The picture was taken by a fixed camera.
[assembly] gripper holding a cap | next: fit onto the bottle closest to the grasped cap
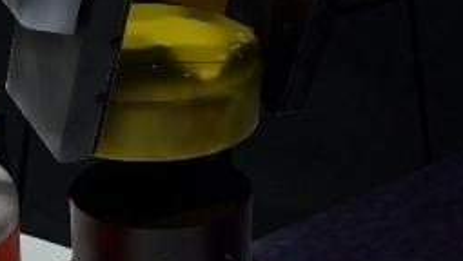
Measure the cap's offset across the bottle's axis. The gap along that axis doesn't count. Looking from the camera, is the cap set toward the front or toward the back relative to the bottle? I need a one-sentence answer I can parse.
It is set toward the back.
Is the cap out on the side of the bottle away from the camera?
Yes
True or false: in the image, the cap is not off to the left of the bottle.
False
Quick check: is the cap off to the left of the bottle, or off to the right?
It's off to the left.
